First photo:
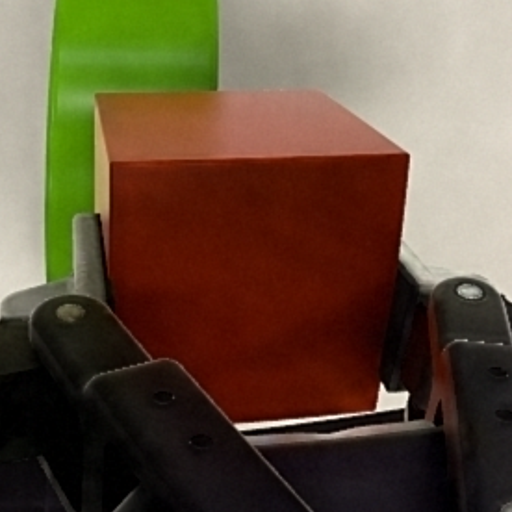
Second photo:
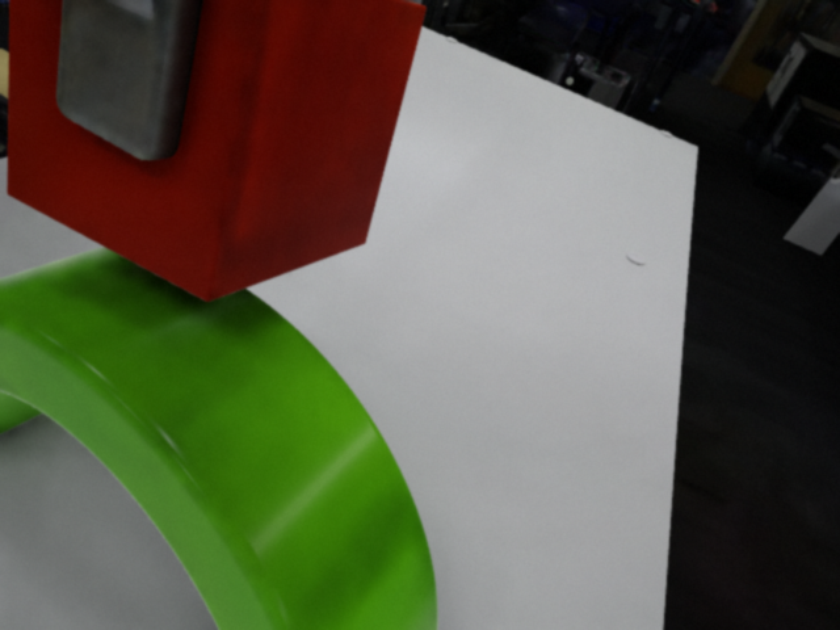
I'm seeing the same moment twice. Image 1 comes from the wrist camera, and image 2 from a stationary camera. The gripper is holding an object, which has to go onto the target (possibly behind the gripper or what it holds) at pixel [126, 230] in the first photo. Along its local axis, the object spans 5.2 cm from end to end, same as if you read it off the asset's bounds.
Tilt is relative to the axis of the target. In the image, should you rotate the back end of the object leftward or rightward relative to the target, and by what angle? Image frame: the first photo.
Leftward, 7°

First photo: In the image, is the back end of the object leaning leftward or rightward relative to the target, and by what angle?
Rightward, 7°

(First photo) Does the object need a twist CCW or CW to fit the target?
It needs a 2° twist CW.

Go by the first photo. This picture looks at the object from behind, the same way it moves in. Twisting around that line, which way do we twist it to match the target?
Clockwise.

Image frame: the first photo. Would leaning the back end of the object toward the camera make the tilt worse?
Yes

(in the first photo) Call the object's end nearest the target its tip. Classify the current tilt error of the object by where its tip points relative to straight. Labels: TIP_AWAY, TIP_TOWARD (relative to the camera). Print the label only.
TIP_AWAY

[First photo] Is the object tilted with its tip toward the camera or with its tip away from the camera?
It's tilted 7° with its tip away from the camera.

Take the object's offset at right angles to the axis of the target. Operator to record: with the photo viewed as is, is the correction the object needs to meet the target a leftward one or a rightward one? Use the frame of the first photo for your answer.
Leftward

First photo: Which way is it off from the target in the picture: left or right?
Right

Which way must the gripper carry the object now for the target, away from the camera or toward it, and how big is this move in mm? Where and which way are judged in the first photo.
Away from the camera, 12.8 mm.
